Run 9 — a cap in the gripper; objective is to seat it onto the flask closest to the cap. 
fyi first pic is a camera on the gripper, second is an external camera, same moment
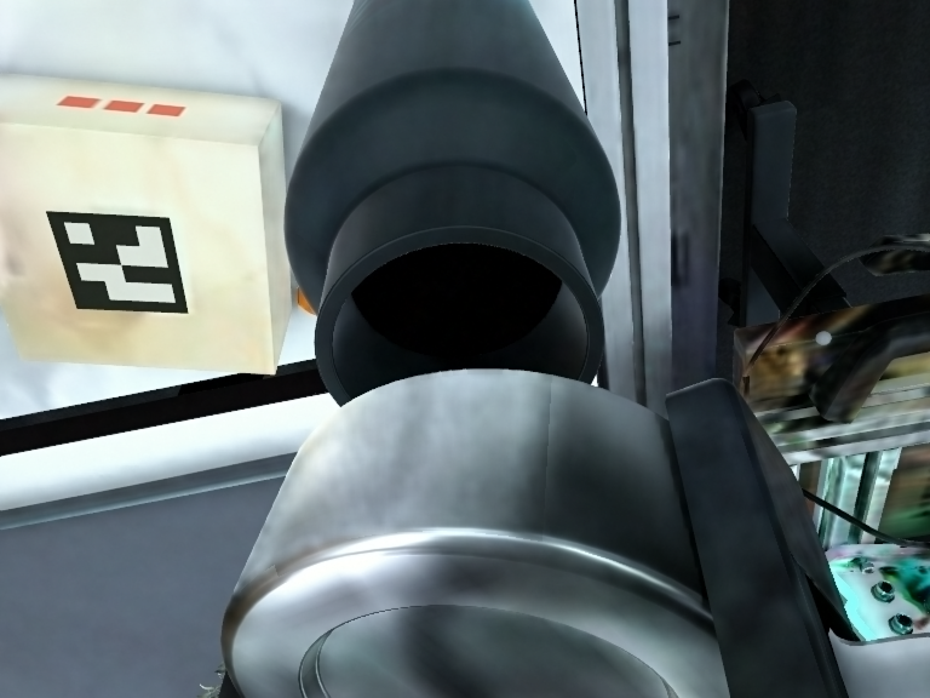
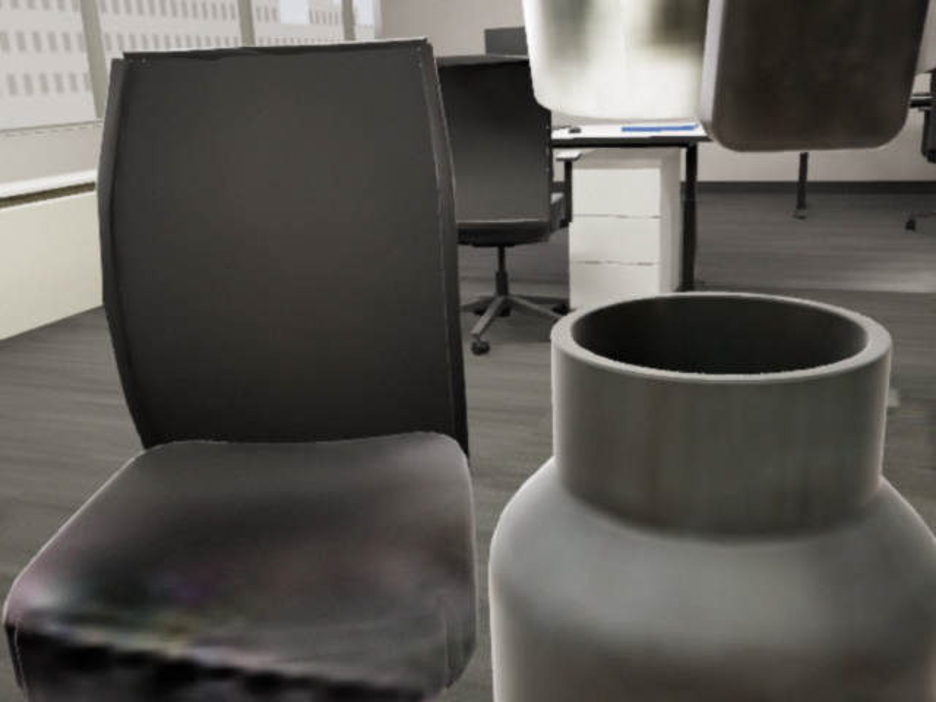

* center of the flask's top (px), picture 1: (460, 355)
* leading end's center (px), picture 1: (506, 540)
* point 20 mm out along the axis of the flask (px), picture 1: (466, 442)
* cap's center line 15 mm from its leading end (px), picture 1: (493, 653)
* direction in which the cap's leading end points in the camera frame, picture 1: [0.14, -0.60, 0.79]
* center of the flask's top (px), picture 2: (714, 328)
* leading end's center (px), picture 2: (733, 70)
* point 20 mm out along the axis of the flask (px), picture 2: (718, 194)
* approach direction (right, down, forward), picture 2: [0.04, 0.96, 0.28]
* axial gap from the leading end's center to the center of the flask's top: 37 mm
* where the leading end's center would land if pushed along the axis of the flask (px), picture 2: (725, 321)
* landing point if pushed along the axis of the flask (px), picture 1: (485, 356)
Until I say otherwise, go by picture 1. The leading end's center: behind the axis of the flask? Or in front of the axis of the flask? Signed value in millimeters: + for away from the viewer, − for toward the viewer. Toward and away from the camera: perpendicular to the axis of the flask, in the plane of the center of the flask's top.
1
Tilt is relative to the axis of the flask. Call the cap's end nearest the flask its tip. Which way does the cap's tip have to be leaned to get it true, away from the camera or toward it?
Toward
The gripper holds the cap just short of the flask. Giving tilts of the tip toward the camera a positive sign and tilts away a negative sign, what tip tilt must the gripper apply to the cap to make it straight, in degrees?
+2°
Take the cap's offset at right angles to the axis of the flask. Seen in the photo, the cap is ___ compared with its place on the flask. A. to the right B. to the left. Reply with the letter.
A
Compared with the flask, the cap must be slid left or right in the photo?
Left
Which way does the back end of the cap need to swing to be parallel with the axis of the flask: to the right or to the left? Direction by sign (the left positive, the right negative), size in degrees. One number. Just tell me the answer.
-10
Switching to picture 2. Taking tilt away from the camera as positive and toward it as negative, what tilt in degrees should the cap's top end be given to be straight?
+10°
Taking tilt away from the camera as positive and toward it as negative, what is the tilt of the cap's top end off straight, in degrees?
-10°
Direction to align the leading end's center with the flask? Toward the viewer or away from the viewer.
toward
